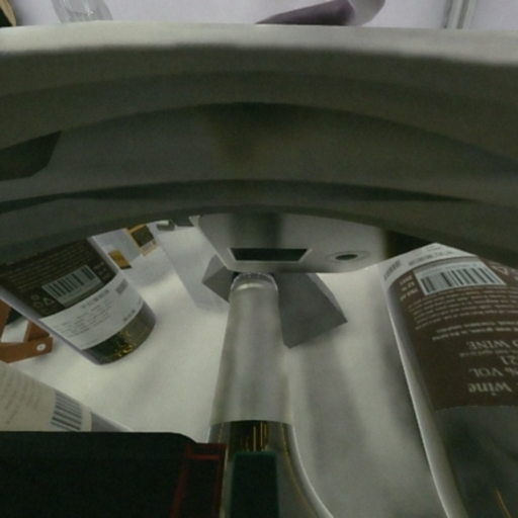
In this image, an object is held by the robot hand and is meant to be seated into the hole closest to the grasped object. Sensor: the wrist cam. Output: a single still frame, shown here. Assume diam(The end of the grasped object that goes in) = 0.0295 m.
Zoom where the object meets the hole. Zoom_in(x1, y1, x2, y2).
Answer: zoom_in(160, 220, 400, 460)
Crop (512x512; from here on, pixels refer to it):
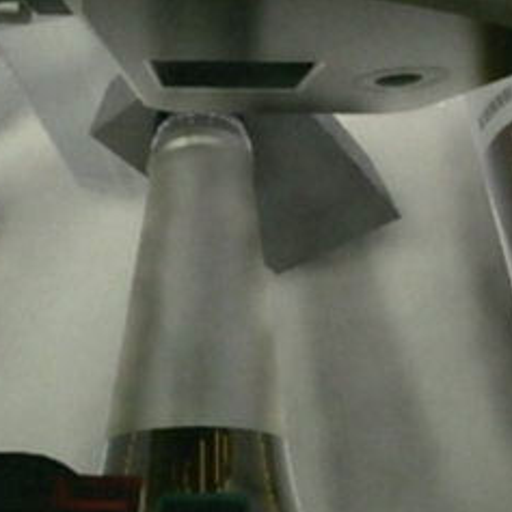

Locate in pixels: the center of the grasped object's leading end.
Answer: (201, 138)

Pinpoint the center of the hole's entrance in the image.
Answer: (200, 133)

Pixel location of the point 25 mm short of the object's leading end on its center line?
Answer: (200, 211)

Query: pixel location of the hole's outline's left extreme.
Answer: (151, 133)

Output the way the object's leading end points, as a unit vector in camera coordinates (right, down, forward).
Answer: [-0.01, -0.61, 0.79]

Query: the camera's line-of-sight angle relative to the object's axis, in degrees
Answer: 46°

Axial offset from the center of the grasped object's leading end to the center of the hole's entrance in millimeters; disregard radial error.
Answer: 2.9 mm

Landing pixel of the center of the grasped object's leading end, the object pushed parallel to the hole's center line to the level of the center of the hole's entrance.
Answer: (201, 132)

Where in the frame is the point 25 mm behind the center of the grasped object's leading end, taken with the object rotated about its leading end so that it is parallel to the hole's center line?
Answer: (201, 205)

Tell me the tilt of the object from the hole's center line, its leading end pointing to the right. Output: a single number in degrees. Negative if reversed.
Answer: 1

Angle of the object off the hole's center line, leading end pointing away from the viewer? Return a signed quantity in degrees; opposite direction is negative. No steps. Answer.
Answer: -6
